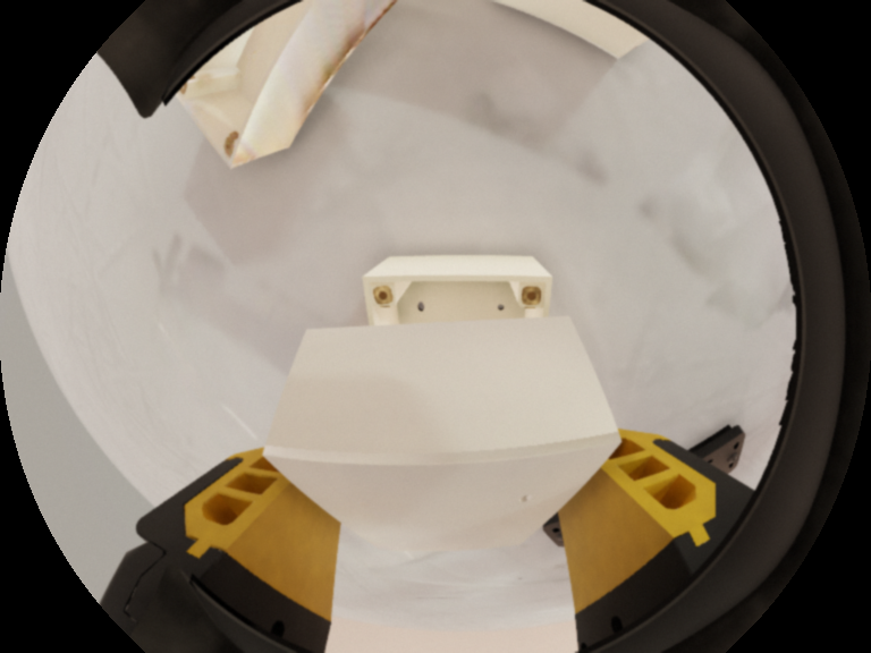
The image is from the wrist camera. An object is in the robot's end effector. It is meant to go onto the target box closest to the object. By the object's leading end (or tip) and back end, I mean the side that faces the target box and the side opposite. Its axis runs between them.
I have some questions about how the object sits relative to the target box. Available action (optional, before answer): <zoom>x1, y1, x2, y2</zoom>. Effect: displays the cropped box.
<zoom>230, 160, 650, 580</zoom>
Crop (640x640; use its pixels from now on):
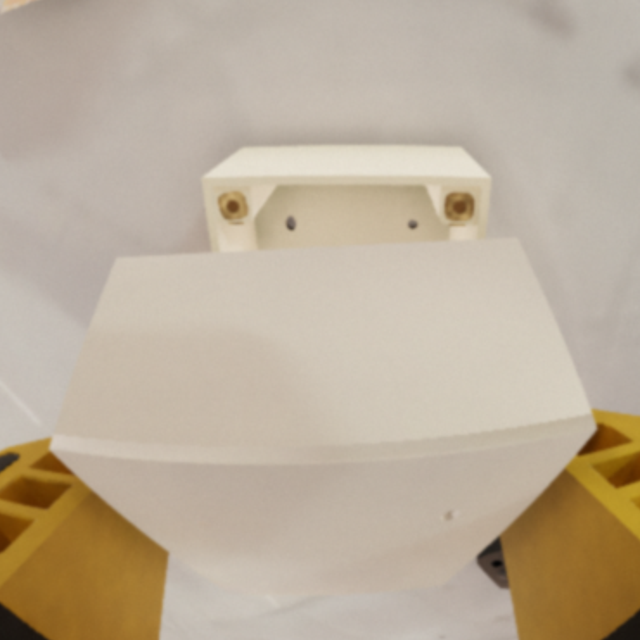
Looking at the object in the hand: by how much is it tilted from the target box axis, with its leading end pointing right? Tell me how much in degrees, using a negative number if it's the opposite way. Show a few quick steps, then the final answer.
Leading end at (327, 422)
30 mm back along its center line: (330, 538)
If it were straight, that would be at (312, 526)
The difference has a component of 19.6 px right
At about 4.85 px/mm, that's 19.6 / 4.85 = 4.0 mm
Its back end leans asin(4.0 / 30) = 8° that way, so its leading end points left
Final answer: -8
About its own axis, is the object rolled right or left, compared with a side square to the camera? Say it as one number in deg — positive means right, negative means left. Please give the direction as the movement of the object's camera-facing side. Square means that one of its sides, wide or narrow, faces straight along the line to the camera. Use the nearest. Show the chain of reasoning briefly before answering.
Across its leading end, its midline runs from (193, 423) to (461, 411)
Square to the camera, that would run from (193, 421) to (460, 413)
So it's rolled about 1° left
Final answer: -1
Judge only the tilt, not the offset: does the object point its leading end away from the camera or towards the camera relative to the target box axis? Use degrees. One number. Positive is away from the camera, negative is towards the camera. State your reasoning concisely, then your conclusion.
If it were straight, the object would be seen about 48° from end-on
It's seen about 61° from end-on
Its back end leans 61 - 48 = 13° away from the camera, so its leading end points towards the camera
Final answer: -13
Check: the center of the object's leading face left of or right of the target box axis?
left
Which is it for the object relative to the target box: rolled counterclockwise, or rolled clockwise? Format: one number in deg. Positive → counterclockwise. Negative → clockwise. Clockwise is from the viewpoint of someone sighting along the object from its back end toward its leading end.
0
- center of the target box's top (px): (346, 365)
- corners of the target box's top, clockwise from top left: (200, 177), (492, 177), (440, 480), (253, 472)
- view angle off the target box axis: 41 degrees
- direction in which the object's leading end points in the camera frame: [-0.01, -0.64, 0.77]
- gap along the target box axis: 21.9 mm
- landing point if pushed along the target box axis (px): (334, 365)
